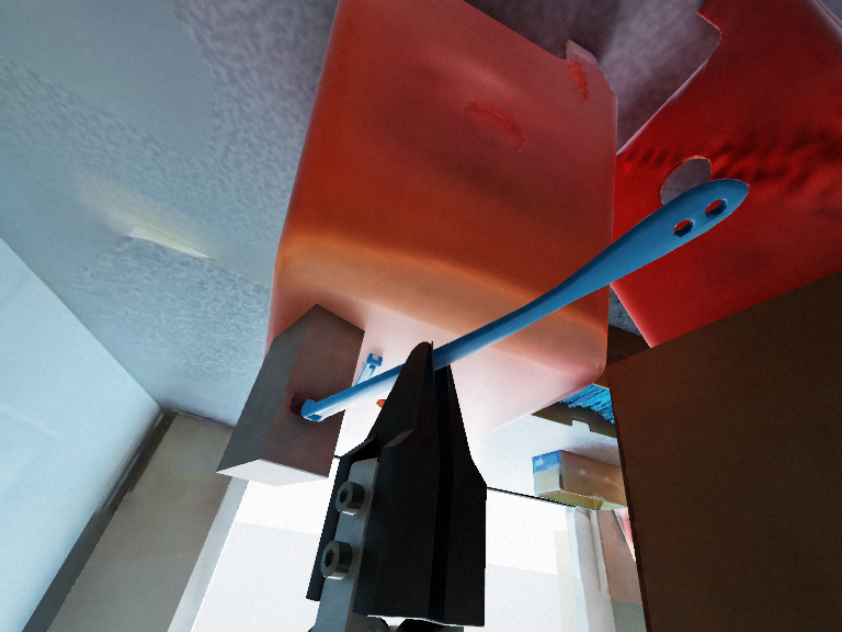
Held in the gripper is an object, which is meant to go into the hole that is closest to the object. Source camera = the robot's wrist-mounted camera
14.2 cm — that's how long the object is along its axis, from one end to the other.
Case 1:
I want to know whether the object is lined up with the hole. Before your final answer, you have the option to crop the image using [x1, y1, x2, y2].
[260, 360, 370, 470]
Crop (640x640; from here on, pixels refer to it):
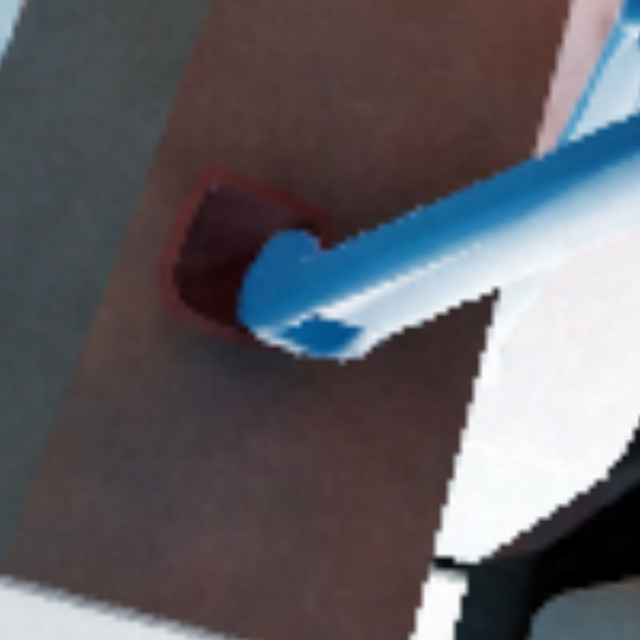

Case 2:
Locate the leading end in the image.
[288, 311]

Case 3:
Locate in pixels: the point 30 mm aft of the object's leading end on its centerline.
[557, 169]

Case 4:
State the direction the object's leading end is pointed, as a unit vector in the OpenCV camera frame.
[-0.72, 0.44, 0.54]

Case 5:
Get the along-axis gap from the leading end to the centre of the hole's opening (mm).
1.3 mm

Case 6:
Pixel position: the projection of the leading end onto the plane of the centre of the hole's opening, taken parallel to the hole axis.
[279, 315]

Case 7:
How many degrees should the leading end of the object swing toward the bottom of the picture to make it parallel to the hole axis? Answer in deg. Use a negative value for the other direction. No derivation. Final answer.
-3

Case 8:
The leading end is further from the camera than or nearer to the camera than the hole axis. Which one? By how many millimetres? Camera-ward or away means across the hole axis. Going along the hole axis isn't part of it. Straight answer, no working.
further, 0.8 mm

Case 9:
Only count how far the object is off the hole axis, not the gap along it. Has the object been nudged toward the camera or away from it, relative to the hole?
Away from it

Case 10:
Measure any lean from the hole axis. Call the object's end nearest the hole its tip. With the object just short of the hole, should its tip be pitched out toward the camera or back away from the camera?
Back away from the camera

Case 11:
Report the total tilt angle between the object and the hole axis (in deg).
7°

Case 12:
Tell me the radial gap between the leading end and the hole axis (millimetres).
4.3 mm
